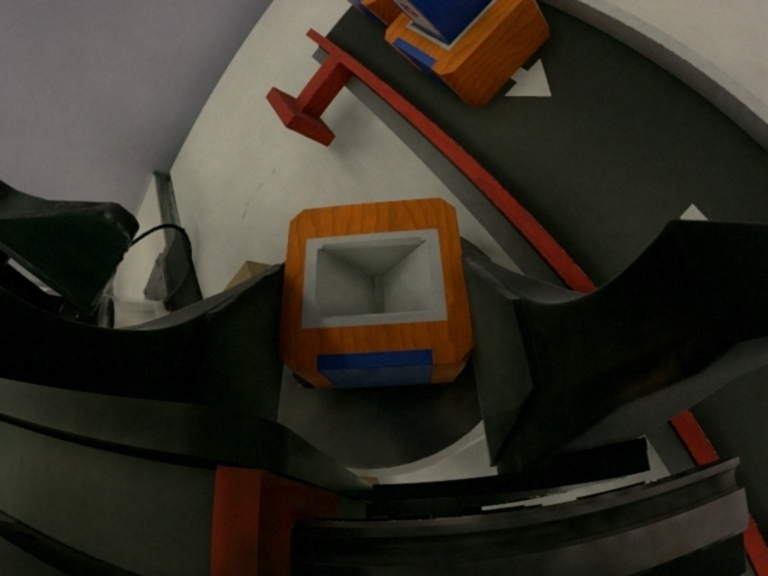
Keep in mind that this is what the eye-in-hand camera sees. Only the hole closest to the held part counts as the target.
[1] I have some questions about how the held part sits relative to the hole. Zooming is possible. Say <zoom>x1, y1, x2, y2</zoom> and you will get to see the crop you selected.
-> <zoom>240, 150, 600, 510</zoom>
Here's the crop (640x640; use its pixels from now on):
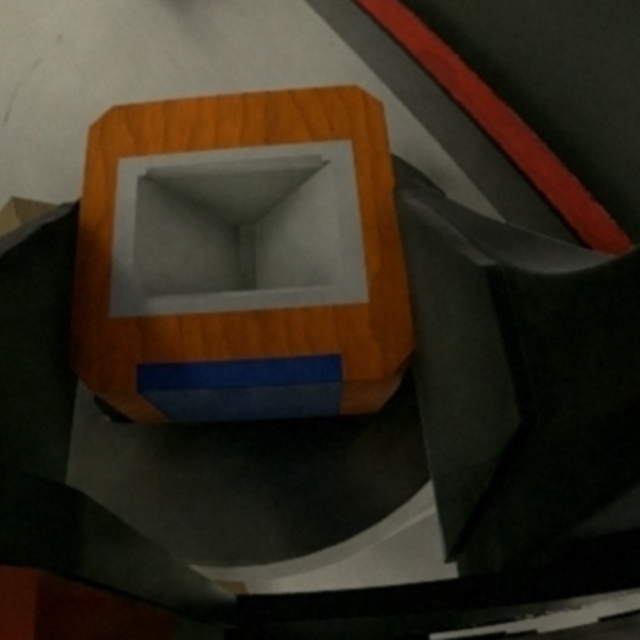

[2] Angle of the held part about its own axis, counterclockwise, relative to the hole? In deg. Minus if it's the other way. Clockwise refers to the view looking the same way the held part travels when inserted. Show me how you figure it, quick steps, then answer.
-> Across its leading end, its midline runs from (120, 294) to (386, 277)
Matched to the hole, that would run from (121, 283) to (387, 288)
So it's rolled about 5° counterclockwise
Final answer: 5

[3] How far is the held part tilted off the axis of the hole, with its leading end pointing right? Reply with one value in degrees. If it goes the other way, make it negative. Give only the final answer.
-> 0

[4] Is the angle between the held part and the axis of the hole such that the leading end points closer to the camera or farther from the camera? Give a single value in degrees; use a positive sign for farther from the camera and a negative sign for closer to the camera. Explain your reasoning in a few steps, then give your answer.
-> If it were straight, the held part would be seen about 34° from end-on
It's seen about 22° from end-on
Its back end leans 34 - 22 = 12° closer to the camera, so its leading end points farther from the camera
Final answer: 12

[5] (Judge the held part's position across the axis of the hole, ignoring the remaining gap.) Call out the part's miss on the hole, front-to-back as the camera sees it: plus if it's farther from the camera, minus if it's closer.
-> -3.6 mm

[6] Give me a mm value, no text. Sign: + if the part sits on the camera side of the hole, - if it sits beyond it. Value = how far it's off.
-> 3.6

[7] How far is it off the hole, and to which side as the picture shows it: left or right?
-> 5.5 mm to the right

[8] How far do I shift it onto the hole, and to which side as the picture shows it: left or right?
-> 5.5 mm to the left

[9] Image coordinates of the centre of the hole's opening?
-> (233, 305)

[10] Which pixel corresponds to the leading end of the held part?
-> (251, 286)

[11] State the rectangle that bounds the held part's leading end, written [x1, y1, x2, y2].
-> [116, 161, 399, 424]

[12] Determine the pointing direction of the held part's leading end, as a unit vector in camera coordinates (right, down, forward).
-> [0.09, 0.41, 0.91]

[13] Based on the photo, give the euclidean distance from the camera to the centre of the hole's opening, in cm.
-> 17.0 cm
